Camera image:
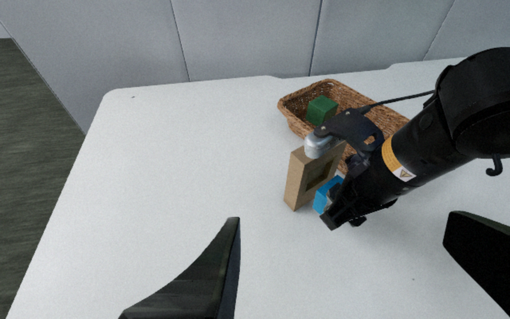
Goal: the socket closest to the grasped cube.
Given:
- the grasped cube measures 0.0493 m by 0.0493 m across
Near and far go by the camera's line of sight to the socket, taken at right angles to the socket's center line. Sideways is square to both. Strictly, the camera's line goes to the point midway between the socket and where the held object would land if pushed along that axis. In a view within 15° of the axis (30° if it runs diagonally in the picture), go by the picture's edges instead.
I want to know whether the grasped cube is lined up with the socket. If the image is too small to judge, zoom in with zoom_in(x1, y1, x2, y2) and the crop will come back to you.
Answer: zoom_in(260, 110, 360, 210)
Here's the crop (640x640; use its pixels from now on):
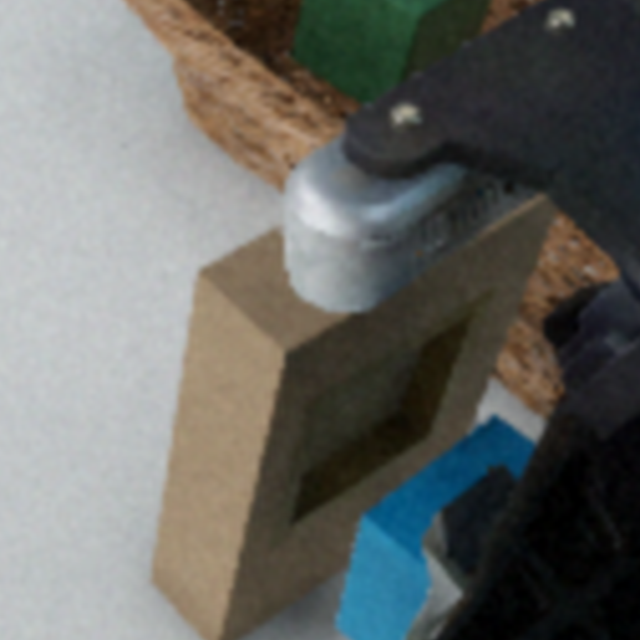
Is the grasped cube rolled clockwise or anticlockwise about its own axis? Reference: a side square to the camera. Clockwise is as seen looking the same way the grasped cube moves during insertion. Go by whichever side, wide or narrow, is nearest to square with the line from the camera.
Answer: Clockwise
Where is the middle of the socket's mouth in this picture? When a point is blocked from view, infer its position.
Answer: (379, 422)
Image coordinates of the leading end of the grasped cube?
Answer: (412, 521)
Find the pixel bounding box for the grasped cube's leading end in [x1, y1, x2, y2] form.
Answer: [333, 411, 495, 627]
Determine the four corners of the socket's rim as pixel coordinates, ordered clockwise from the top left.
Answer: (321, 406), (474, 311), (428, 436), (288, 528)
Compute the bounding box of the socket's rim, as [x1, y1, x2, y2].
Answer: [288, 311, 474, 528]
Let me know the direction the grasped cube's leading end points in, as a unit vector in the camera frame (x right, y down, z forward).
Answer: [-0.62, -0.56, 0.56]
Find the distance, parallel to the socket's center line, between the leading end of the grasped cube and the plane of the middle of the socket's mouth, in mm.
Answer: 23.8 mm
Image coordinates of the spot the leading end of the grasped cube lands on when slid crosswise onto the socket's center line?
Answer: (445, 484)
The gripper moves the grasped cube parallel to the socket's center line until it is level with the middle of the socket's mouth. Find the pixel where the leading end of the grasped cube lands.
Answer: (347, 459)
